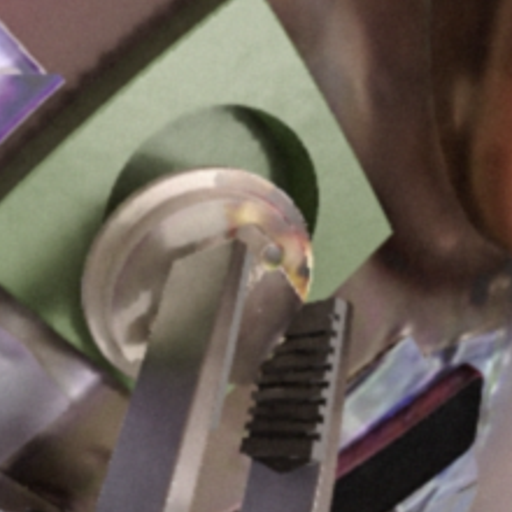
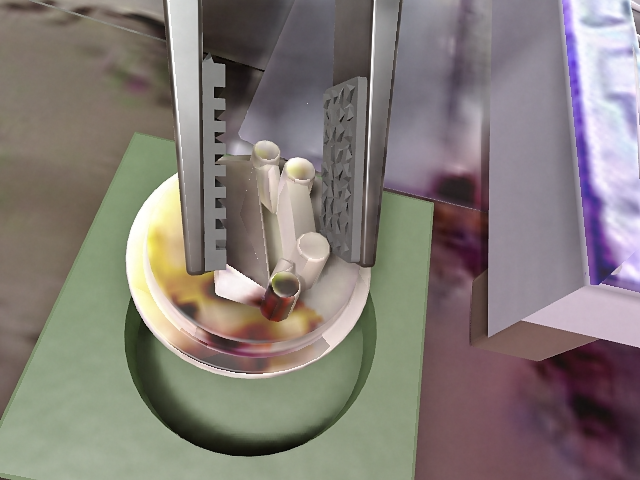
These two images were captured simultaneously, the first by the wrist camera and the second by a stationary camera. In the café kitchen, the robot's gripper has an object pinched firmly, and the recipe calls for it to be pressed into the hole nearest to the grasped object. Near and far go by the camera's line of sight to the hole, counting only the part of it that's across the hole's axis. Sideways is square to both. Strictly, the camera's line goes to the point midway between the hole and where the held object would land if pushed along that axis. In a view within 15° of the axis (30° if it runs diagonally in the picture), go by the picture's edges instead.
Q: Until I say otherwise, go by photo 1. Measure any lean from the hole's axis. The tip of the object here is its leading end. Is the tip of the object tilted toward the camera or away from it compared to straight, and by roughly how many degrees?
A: Away from the camera, 5°
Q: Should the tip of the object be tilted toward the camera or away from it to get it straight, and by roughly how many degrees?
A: Toward the camera, 5°
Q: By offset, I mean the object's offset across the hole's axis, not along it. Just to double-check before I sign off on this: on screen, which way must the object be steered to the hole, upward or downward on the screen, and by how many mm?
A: Upward, 15.6 mm
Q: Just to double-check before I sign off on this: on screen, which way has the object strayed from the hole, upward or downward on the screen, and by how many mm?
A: Downward, 15.6 mm
